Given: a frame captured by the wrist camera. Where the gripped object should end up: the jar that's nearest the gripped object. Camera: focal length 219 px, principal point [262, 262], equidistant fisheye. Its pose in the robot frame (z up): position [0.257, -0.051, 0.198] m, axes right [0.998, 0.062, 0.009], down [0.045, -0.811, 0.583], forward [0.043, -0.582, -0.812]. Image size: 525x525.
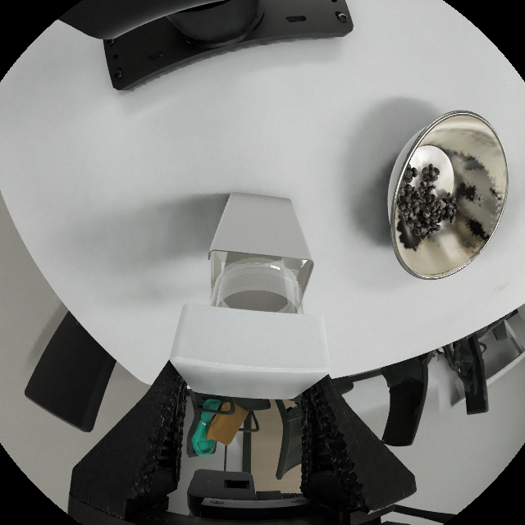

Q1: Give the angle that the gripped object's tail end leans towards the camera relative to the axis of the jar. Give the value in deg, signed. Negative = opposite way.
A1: -9
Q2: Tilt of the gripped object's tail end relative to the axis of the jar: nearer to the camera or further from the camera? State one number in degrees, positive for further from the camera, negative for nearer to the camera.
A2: 9
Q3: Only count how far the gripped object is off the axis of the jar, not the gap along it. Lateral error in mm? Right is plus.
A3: -3.5 mm
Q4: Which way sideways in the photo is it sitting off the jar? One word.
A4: left
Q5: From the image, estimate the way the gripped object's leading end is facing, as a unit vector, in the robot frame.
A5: [0.02, 0.16, -0.99]
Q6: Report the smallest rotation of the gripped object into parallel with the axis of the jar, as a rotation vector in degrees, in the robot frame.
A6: [-9, 1, 0]
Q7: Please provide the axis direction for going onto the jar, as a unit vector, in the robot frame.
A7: [0.00, 0.00, -1.00]
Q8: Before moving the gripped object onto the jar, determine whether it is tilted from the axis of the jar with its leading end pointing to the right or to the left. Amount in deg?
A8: 1° right
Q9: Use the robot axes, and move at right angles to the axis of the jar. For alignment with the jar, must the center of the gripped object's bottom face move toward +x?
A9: yes
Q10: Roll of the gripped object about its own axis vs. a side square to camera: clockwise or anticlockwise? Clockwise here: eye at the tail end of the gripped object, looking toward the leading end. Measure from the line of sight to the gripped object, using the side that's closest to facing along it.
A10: clockwise
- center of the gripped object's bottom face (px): [248, 341]
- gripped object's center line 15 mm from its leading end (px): [247, 369]
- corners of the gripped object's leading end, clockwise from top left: [180, 301], [326, 314], [292, 362], [197, 354]
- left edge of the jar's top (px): [208, 318]
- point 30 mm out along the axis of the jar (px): [255, 370]
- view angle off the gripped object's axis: 66°
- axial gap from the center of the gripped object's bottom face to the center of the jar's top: 13.5 mm
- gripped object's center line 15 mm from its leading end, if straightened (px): [248, 367]
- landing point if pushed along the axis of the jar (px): [249, 320]
